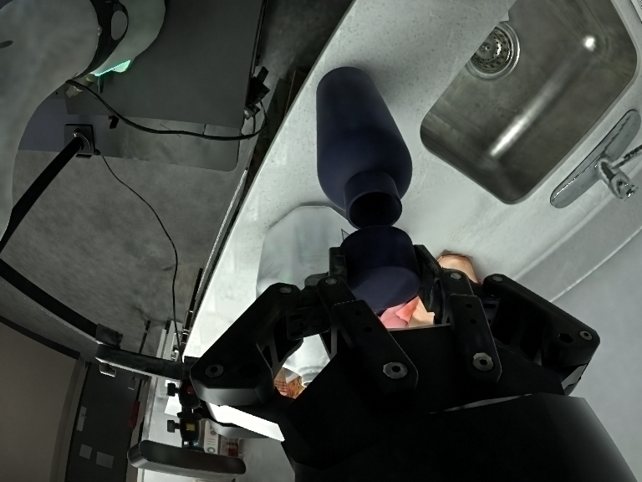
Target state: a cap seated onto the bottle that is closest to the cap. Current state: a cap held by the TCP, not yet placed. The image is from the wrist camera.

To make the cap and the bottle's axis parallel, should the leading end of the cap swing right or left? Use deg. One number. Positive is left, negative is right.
0.7
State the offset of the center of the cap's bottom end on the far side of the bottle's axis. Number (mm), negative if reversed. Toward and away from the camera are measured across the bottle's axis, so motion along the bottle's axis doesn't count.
0
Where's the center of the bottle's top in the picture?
(374, 212)
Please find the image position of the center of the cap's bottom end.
(375, 250)
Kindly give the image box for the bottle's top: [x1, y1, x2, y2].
[346, 189, 402, 232]
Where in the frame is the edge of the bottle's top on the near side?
(369, 189)
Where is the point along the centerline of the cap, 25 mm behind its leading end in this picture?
(381, 287)
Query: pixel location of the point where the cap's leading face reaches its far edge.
(379, 271)
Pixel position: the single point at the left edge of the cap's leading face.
(339, 256)
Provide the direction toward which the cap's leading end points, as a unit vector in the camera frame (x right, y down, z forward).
[-0.01, -0.75, 0.66]
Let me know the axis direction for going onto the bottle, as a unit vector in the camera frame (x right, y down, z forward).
[-0.02, -0.73, 0.68]
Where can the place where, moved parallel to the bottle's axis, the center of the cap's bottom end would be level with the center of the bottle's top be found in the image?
(368, 213)
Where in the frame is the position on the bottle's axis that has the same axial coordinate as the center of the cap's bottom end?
(381, 248)
